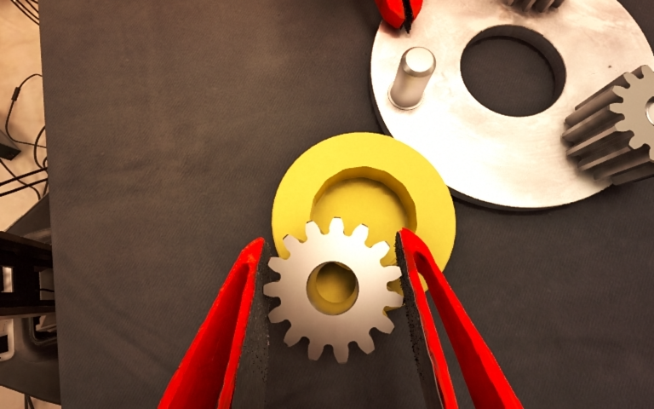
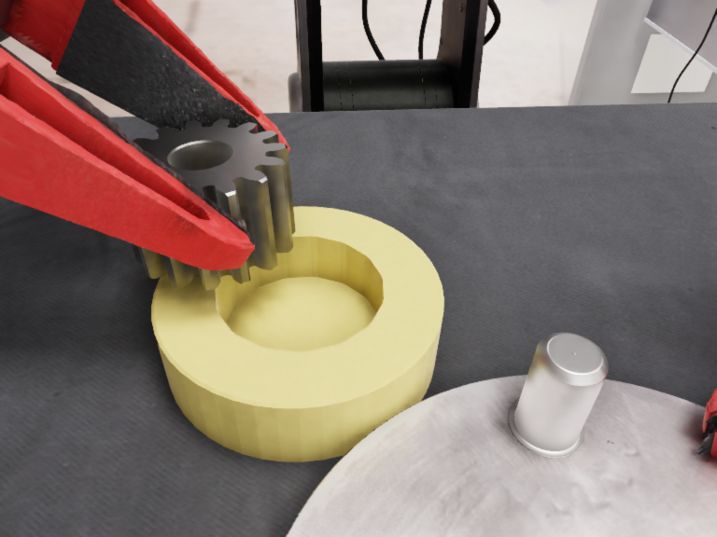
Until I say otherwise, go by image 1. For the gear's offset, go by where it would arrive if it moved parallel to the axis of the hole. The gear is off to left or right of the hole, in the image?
Left

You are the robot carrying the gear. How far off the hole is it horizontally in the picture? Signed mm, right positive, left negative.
-11.1 mm

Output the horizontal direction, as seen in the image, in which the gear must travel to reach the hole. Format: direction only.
right

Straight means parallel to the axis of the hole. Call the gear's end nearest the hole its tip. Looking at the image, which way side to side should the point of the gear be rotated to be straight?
Left

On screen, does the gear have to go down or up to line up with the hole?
Up

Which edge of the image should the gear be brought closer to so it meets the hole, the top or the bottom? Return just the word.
top

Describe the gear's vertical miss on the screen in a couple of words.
Too far down

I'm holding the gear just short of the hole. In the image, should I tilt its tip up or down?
Down

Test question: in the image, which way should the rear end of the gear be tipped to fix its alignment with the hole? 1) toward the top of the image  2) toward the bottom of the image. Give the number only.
1

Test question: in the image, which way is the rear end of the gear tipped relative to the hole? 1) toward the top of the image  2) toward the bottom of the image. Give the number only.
2
